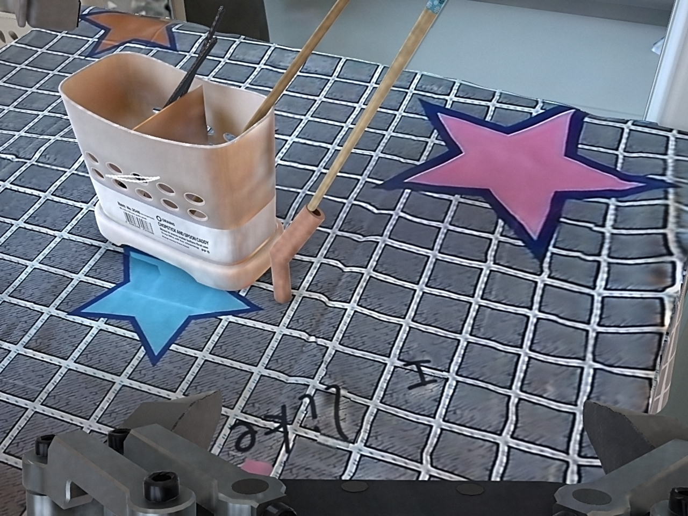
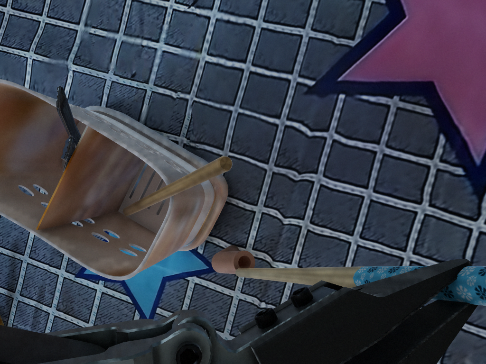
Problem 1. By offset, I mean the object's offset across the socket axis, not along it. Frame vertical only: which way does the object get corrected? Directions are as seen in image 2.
Toward the top

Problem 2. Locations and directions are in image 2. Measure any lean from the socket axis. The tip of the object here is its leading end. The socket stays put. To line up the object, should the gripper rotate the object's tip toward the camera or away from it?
Rotate the tip 7° toward the camera.

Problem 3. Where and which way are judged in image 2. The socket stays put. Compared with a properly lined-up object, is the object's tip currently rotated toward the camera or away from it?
The tip is rotated 7° away from the camera.

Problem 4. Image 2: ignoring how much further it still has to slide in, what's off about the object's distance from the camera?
it's too close

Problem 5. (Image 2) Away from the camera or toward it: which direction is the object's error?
Toward the camera.
